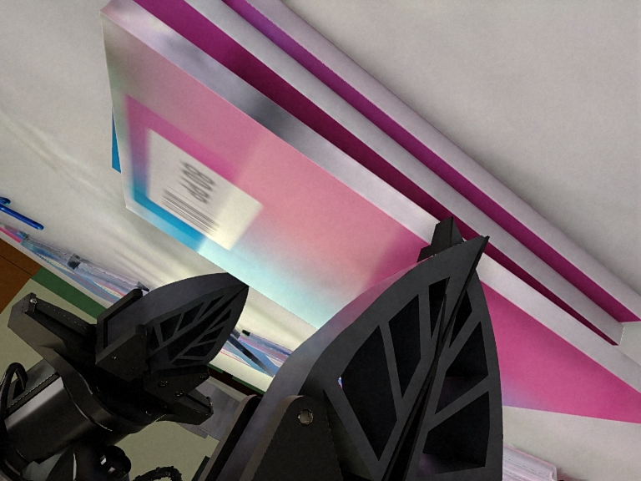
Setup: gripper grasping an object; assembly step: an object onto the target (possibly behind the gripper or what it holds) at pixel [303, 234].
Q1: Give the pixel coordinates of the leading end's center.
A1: (339, 273)
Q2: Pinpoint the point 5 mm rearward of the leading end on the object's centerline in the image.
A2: (333, 283)
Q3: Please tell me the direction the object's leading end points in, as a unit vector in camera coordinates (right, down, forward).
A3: [0.47, -0.80, 0.37]
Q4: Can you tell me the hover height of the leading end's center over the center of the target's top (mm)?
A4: 13.3
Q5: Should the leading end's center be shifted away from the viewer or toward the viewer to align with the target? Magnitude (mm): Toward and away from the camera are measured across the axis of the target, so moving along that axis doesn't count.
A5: 15.5 mm away
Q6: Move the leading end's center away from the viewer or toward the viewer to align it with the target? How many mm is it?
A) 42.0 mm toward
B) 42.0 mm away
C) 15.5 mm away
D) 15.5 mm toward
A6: C
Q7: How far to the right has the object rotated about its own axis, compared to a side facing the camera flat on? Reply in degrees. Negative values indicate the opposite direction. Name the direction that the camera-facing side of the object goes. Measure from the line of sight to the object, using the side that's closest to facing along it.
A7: 14.4
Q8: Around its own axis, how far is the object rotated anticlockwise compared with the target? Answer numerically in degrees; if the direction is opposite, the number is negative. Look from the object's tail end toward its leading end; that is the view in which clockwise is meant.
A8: 3.8
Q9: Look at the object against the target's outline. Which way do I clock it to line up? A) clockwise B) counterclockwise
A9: A
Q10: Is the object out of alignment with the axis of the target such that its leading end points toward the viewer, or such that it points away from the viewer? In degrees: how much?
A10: 0.8 deg toward
